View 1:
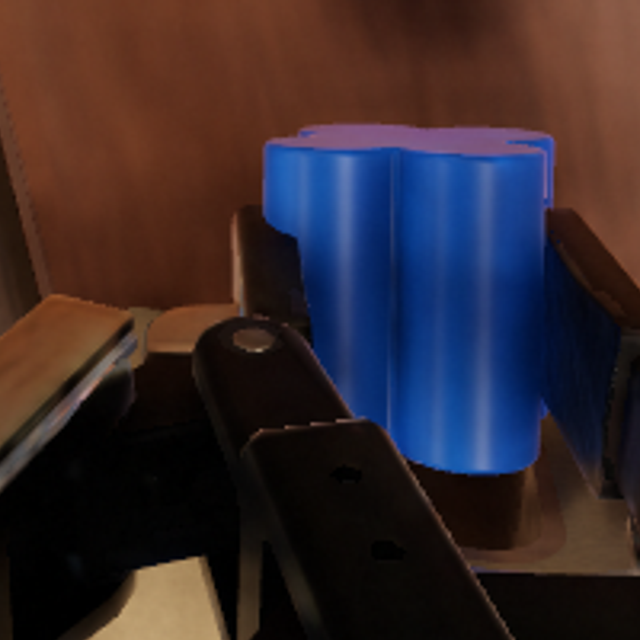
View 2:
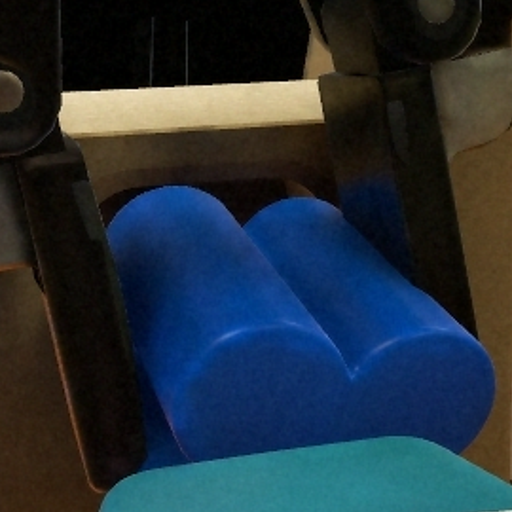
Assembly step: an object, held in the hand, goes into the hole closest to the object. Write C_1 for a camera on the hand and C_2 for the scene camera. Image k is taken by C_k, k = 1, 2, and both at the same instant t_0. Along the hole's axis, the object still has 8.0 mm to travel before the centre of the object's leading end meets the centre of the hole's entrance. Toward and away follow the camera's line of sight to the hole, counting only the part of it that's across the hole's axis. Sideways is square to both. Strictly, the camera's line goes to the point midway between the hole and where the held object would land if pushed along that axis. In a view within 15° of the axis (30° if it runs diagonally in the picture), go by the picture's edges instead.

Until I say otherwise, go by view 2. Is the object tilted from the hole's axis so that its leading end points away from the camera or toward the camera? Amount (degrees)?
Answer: toward, 10 degrees
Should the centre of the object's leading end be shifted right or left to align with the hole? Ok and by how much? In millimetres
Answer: left, 1.0 mm
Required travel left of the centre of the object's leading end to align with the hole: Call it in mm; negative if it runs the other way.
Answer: 1.0
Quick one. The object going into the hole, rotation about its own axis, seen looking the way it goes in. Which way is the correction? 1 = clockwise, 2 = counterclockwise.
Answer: 2
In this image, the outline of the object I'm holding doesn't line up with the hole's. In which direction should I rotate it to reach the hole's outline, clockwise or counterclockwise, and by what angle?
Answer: Counterclockwise, 11°.
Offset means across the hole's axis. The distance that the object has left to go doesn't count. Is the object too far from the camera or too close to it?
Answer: Too close to the camera, by 1.4 mm.
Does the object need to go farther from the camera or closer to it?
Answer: Farther from the camera, by 1.4 mm.
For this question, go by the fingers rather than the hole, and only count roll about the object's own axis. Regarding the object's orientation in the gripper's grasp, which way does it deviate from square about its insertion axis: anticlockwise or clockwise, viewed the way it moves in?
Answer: Clockwise
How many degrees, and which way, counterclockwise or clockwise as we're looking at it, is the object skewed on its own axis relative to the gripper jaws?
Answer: 19 degrees clockwise
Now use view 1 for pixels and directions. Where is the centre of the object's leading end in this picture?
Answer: (407, 420)
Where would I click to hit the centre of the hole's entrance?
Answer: (402, 465)
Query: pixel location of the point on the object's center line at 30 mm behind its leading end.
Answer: (410, 208)
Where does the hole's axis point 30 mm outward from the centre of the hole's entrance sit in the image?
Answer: (425, 268)
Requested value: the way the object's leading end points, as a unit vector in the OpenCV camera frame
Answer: [0.00, 1.00, 0.07]
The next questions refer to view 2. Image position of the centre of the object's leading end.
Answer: (219, 309)
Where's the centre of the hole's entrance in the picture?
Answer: (207, 303)
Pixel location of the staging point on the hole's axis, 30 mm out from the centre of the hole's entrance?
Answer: (254, 382)
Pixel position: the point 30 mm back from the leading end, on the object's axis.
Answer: (294, 427)
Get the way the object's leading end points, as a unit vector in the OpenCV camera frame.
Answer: [-0.32, -0.31, 0.90]
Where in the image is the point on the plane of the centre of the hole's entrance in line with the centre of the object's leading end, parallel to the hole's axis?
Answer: (208, 292)
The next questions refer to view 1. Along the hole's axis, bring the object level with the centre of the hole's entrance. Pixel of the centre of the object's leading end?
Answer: (400, 471)
